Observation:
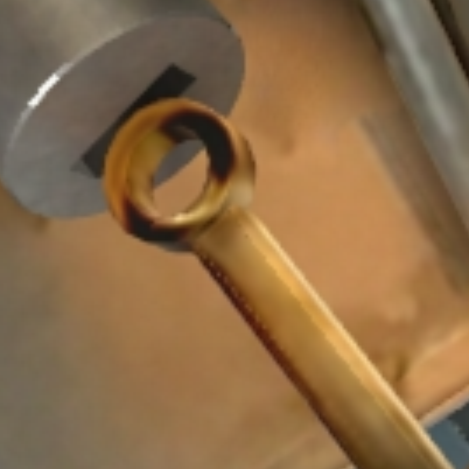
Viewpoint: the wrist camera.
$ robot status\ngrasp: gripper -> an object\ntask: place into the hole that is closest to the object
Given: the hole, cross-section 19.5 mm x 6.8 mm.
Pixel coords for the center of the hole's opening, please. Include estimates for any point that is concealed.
(133, 123)

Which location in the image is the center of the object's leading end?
(141, 127)

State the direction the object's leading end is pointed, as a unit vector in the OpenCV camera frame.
[-0.60, -0.74, 0.29]

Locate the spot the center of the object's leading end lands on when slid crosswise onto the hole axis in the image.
(138, 129)

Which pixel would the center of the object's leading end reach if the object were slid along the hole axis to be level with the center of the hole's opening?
(136, 121)

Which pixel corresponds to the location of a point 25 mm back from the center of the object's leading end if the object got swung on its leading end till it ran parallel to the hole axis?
(254, 267)

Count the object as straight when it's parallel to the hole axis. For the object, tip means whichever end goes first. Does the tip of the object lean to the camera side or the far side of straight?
It leans to the far side, by 4.9°.

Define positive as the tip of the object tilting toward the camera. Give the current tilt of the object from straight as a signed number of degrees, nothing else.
-4.9

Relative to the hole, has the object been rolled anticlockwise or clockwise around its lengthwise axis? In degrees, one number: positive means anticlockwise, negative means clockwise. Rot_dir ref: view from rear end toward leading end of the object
-0.8
